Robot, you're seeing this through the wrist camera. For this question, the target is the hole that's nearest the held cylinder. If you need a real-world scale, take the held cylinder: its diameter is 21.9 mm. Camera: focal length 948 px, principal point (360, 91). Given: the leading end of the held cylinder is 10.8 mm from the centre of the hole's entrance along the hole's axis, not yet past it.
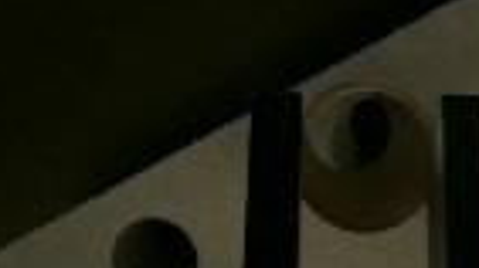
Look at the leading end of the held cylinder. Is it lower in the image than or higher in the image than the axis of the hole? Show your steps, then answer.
Leading end at (348, 129), hole at (376, 144)
Gap along the axis ≈ 10.8 mm
Pushed straight in, it lands at (355, 122)
Its miss has a component of 22.1 px up in the image
Scale that way ≈ 4.0 px/mm
Offset = 22.1 / 4.0 = 5.5 mm
Answer: Higher

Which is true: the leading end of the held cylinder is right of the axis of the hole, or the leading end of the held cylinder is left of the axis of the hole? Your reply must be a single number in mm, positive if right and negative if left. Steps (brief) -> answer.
Leading end at (348, 129), hole at (376, 144)
Gap along the axis ≈ 10.8 mm
Pushed straight in, it lands at (355, 122)
Its miss has a component of 21.2 px left
Scale that way ≈ 4.02 px/mm
Offset = 21.2 / 4.02 = 5.3 mm
Answer: -5.3

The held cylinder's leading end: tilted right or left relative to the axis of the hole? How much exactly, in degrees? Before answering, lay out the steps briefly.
Leading end at (348, 129)
50 mm back along its center line: (357, 143)
If it were straight, that would be at (307, 173)
The difference has a component of 49.0 px right
At about 5.39 px/mm, that's 49.0 / 5.39 = 9.1 mm
Its tail end leans asin(9.1 / 50) = 10° that way, so its leading end points left
Answer: Left, 10°

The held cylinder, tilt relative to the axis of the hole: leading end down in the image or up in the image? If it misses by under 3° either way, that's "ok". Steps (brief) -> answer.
Leading end at (348, 129)
50 mm back along its center line: (357, 143)
If it were straight, that would be at (307, 173)
The difference has a component of 30.2 px up in the image
At about 5.37 px/mm, that's 30.2 / 5.37 = 5.6 mm
Its tail end leans asin(5.6 / 50) = 6° that way, so its leading end points down in the image
Answer: Down
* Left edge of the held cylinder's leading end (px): (302, 128)
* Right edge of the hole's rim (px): (424, 145)
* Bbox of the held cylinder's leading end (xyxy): [302, 82, 395, 175]
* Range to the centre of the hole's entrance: 23.4 cm
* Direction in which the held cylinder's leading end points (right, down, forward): [-0.04, -0.01, 1.00]
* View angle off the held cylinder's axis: 3°
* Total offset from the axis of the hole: 7.6 mm
